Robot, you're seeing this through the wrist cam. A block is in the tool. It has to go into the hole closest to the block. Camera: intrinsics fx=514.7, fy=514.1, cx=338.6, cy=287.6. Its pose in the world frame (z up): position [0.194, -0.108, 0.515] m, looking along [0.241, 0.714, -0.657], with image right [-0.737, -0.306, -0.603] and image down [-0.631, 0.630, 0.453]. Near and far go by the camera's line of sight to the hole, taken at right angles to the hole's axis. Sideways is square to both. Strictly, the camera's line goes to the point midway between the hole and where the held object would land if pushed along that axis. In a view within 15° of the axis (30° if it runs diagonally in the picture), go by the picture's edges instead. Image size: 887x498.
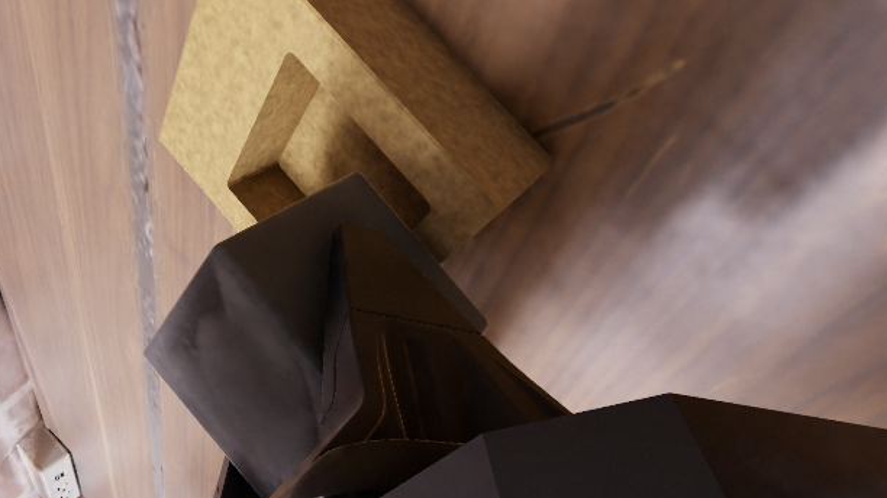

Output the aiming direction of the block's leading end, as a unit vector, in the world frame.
[0.05, 0.07, -1.00]
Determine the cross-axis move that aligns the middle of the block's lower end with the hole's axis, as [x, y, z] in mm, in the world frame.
[31.3, -11.7, 0.0]
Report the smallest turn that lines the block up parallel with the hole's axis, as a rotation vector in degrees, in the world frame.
[-4, 3, 0]
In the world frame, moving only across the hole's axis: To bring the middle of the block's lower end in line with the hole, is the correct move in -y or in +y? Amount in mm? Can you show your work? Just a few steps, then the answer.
Move down in the image ≈ -33.4 mm, along [-0.91, 0.41, 0.00]
Move away from the camera ≈ 2.1 mm, along [0.41, 0.91, 0.00]
y: -33.4 × 0.41 + 2.1 × 0.91 = -11.8 mm
Answer: -y, 11.8 mm
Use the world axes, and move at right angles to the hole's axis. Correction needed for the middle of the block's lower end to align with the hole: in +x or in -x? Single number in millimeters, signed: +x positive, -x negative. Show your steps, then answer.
Move down in the image ≈ -33.4 mm, along [-0.91, 0.41, 0.00]
Move away from the camera ≈ 2.1 mm, along [0.41, 0.91, 0.00]
x: -33.4 × -0.91 + 2.1 × 0.41 = 31.3 mm
Answer: +31.3
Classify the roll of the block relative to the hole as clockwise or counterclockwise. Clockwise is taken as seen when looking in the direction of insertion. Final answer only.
clockwise
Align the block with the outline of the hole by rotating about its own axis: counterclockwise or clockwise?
counterclockwise
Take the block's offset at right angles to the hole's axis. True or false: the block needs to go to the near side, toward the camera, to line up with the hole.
False
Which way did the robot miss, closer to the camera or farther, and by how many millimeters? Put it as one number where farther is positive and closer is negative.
-2.1 mm
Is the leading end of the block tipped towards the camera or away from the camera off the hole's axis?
away
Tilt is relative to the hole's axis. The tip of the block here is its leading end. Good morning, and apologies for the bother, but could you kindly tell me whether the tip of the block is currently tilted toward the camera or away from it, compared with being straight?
Away
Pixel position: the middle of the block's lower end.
x=367, y=292
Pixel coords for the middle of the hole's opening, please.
x=313, y=194
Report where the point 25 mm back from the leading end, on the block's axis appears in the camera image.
x=319, y=335
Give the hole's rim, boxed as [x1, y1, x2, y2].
[225, 48, 434, 309]
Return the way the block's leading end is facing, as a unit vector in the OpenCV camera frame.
[0.55, -0.44, 0.71]
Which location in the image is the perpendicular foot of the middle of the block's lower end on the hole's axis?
x=301, y=201
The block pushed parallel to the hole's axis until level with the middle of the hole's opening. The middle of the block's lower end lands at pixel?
x=378, y=284
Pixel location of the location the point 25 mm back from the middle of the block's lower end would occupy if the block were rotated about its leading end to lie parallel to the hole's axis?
x=314, y=336
